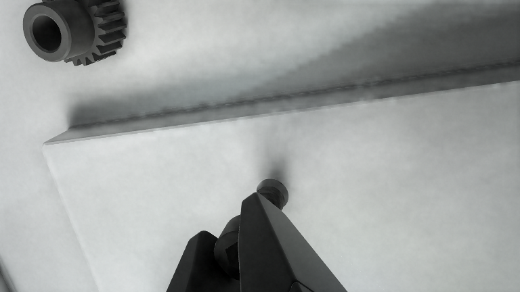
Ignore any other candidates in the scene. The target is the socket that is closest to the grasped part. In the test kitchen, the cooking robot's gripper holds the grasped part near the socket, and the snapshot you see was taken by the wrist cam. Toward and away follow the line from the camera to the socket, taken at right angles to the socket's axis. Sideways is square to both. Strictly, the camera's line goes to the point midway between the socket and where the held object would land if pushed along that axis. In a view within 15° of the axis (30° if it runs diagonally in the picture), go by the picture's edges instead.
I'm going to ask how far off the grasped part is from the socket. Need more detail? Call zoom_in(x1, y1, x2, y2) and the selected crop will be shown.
zoom_in(220, 140, 320, 240)
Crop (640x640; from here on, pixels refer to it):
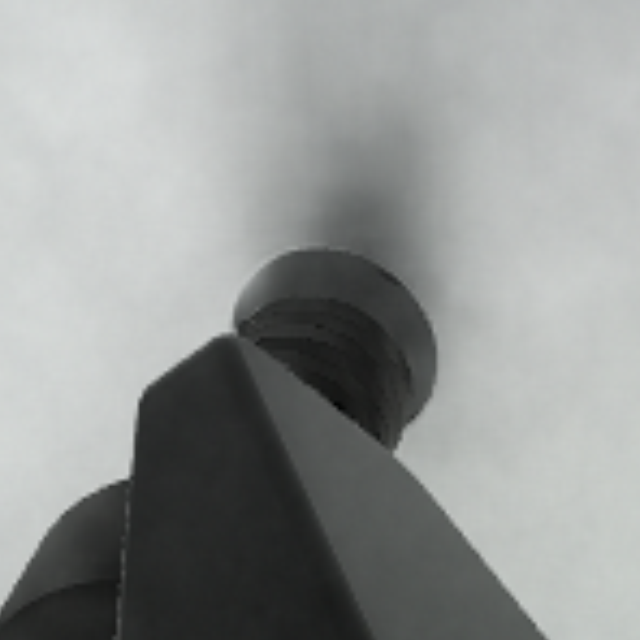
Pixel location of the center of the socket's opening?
[332, 347]
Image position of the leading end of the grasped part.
[317, 381]
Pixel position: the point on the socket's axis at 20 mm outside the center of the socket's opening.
[162, 598]
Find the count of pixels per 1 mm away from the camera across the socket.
19.6
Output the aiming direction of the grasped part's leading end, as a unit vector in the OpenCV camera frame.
[0.22, -0.33, 0.92]
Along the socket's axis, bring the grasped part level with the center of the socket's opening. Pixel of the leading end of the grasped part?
[338, 349]
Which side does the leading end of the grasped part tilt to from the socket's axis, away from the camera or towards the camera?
away
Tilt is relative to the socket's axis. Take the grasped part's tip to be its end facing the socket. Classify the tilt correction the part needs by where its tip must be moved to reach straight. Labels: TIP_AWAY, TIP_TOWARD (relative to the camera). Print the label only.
TIP_TOWARD
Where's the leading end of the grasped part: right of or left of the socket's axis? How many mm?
0.3 mm right
